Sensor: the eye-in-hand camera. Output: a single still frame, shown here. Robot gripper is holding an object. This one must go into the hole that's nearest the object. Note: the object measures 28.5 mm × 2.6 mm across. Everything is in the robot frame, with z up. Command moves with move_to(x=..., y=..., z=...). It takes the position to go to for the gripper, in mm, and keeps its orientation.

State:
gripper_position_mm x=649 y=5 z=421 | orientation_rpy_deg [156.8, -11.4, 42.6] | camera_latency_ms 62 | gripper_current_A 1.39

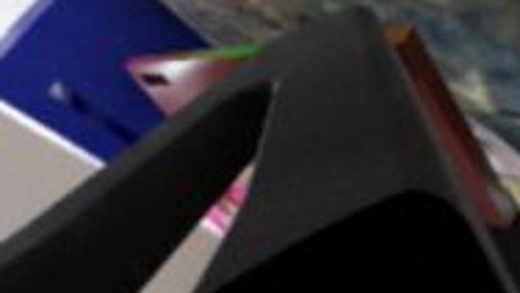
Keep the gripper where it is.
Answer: move_to(x=649, y=5, z=421)
